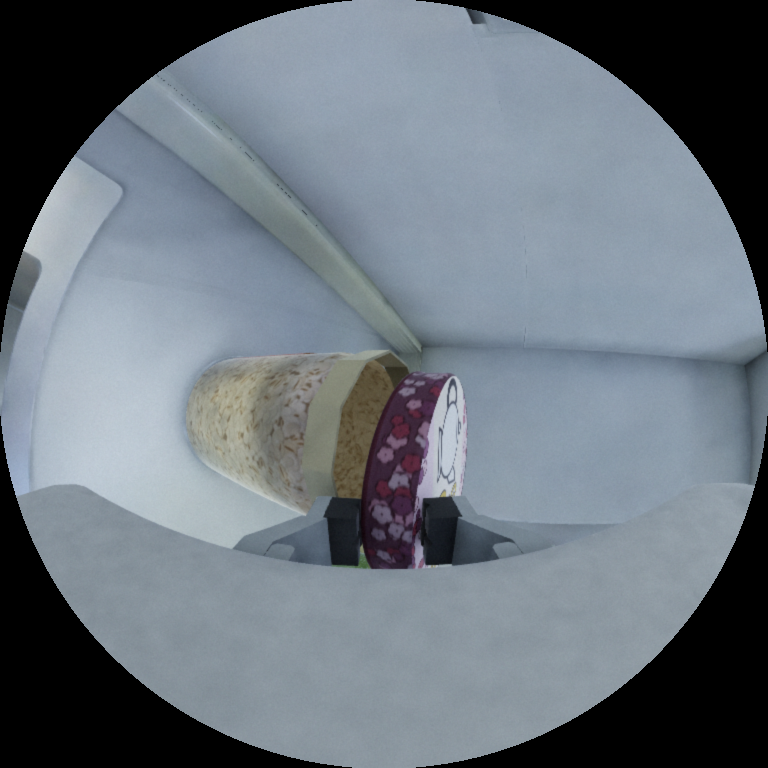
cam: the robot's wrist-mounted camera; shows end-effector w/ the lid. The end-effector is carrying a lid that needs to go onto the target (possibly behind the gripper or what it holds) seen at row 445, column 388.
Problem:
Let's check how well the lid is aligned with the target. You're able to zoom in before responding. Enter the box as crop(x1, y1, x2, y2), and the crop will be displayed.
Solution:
crop(220, 230, 650, 660)
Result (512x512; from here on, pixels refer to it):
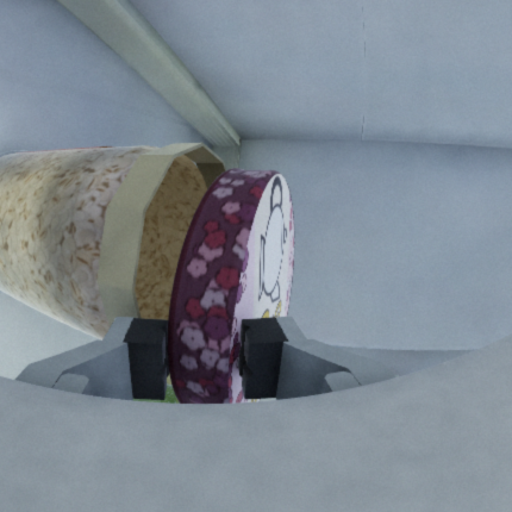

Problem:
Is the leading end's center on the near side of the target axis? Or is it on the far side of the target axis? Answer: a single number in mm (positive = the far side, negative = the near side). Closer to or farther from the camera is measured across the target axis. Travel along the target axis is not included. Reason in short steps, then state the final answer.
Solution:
Leading end at [230, 293], target at [200, 256]
Gap along the axis ≈ 14.1 mm
Pushed straight on, it lands at [199, 287]
Its miss has a component of 4.4 px to the far side
Scale that way ≈ 0.94 px/mm
Offset = 4.4 / 0.94 = 4.7 mm
Answer: 4.7

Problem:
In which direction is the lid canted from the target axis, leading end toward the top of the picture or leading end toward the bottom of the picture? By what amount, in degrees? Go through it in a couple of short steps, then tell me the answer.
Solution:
Leading end at [230, 293]
10 mm back along its center line: [253, 296]
If it were straight, that would be at [253, 296]
The difference has a component of 0.2 px toward the top of the picture
At about 2.42 px/mm, that's 0.2 / 2.42 = 0.1 mm
Its tail end leans asin(0.1 / 10) = 1° that way, so its leading end points toward the bottom of the picture
Answer: 1 deg down
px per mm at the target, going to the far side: 1.0
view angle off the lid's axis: 72 deg
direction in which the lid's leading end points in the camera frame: [-0.89, -0.02, 0.45]
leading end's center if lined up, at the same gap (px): [232, 260]
